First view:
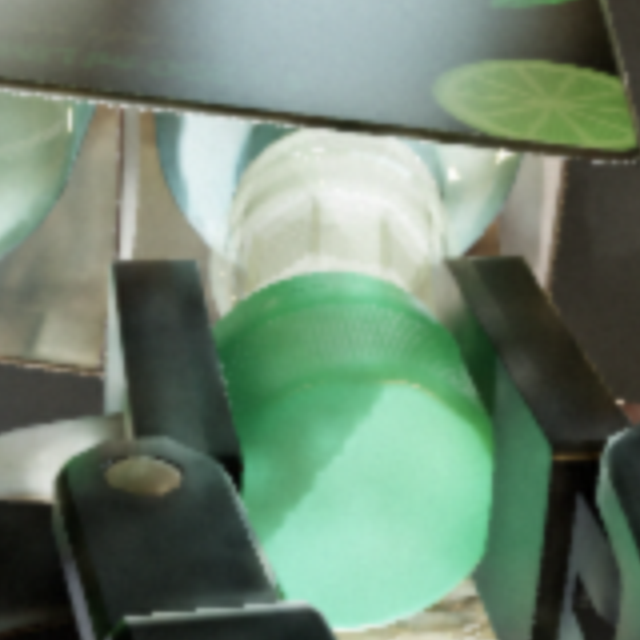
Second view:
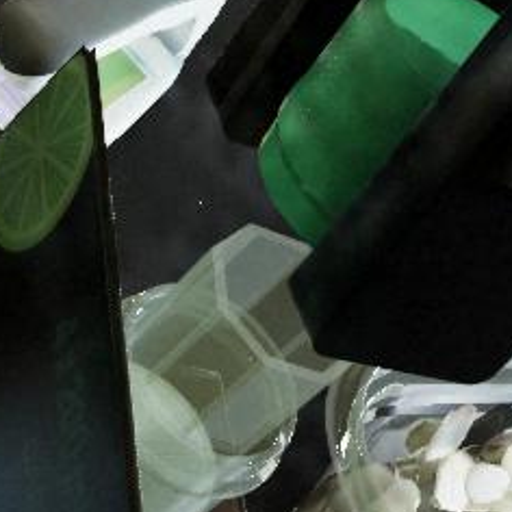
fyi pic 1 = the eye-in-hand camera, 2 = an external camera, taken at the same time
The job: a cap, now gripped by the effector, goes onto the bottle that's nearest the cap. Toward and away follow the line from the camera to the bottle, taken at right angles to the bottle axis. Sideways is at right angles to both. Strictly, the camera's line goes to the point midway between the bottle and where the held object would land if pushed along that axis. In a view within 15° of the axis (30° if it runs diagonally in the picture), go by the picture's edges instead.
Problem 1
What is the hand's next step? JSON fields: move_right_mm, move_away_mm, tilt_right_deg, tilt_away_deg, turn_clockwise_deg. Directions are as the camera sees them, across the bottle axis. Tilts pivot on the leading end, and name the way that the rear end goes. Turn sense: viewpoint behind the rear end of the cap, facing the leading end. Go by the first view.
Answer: {"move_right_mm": 0.6, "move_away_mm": 3.2, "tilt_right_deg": -9, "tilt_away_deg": 1, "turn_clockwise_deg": 0}
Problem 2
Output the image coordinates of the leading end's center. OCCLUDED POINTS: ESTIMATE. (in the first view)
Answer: (323, 398)
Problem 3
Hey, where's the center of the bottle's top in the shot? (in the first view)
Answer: (332, 348)
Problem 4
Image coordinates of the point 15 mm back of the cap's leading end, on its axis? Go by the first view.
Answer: (348, 479)
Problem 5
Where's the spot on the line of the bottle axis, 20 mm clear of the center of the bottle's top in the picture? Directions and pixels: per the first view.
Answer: (328, 446)
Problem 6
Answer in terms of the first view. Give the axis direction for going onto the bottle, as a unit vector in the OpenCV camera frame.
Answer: [0.17, -0.27, 0.95]
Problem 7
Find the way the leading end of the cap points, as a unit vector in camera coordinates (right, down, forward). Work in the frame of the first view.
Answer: [0.01, -0.26, 0.97]
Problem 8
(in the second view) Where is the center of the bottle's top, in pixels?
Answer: (287, 302)
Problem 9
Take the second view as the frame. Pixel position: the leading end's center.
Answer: (364, 210)
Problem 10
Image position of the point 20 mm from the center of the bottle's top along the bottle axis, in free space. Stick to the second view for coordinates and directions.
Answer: (406, 194)
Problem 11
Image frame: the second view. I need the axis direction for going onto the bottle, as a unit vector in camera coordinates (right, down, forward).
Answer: [-0.55, 0.51, 0.66]
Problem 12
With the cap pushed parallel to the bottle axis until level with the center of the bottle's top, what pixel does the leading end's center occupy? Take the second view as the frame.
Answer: (265, 302)
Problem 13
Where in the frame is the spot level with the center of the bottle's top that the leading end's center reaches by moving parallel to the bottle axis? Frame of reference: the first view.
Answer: (327, 317)
